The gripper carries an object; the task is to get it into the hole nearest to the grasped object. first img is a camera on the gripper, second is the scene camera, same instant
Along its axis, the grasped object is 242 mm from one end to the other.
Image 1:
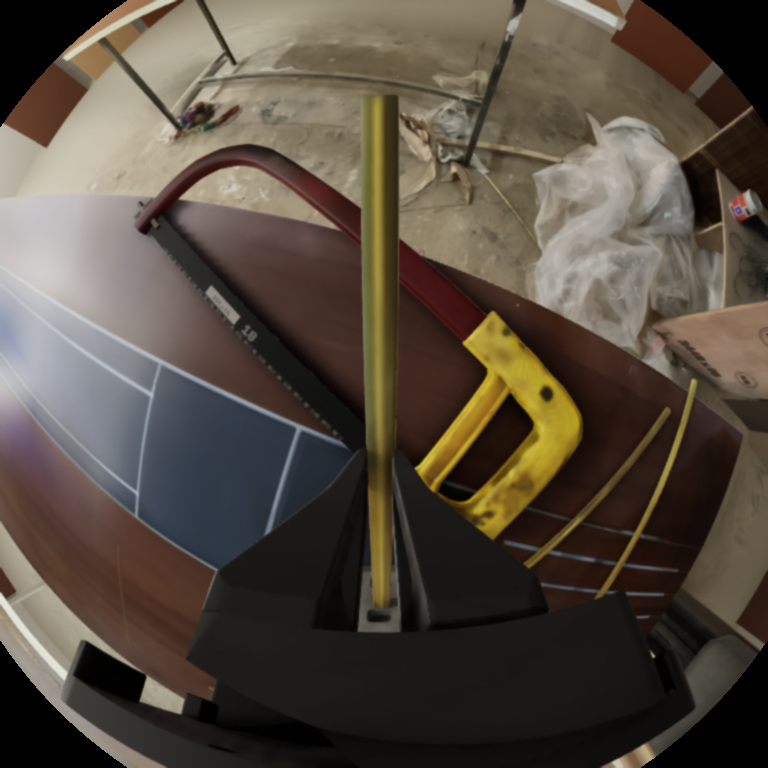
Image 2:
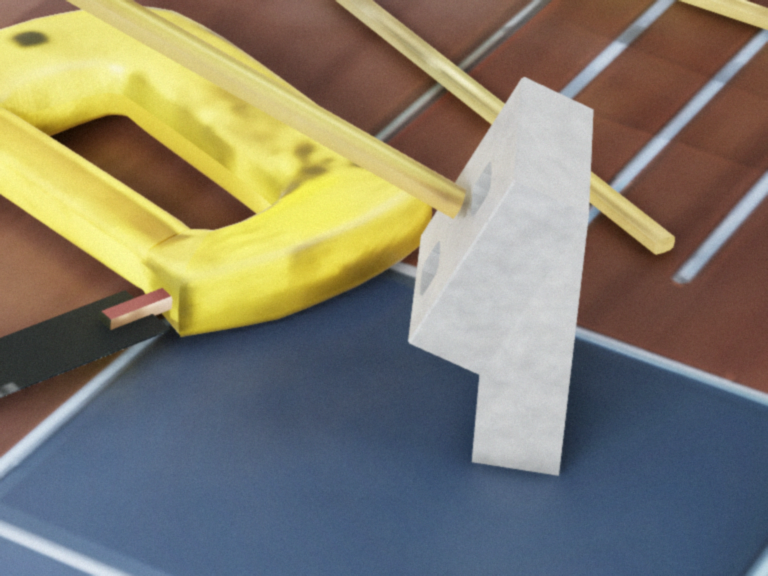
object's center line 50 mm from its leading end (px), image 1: (380, 567)
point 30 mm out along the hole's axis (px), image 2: (367, 136)
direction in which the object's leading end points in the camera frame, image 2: [0.87, 0.48, 0.13]
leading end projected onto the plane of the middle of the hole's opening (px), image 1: (381, 606)
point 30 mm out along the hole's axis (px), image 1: (372, 595)

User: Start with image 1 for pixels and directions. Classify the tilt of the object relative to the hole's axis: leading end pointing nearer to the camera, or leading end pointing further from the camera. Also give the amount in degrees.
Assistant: further, 3°

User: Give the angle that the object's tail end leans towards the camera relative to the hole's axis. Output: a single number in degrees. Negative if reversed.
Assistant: 3
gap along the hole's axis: 2 mm

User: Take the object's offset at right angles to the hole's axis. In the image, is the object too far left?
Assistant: No
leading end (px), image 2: (459, 204)

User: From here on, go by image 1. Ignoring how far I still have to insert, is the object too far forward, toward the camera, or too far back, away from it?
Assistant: It's too far back.

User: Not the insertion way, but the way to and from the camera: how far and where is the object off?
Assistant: 6 mm too far from the camera
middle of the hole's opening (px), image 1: (378, 615)
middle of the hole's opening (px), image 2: (481, 189)
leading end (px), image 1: (381, 604)
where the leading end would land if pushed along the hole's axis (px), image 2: (467, 207)
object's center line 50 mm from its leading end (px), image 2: (275, 100)
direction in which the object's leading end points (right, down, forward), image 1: [0.00, 0.90, 0.44]

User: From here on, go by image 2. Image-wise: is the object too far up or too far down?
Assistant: Too far down

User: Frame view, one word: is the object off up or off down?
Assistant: down
